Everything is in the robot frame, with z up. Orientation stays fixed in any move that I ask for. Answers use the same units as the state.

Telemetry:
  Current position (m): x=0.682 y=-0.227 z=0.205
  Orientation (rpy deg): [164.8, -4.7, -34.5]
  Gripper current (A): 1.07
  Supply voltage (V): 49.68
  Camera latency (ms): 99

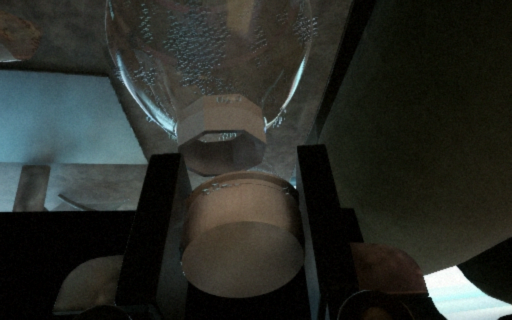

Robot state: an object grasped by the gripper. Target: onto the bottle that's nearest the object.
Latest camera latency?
99 ms
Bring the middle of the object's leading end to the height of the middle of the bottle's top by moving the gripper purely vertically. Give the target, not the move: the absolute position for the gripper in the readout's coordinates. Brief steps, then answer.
Now at x=0.682 y=-0.227 z=0.205
Move by x=0.000 y=0.000 z=-0.019
x: 0.682 + 0.000 = 0.682
y: -0.227 + 0.000 = -0.227
z: 0.205 - 0.019 = 0.186
So: x=0.682 y=-0.227 z=0.186
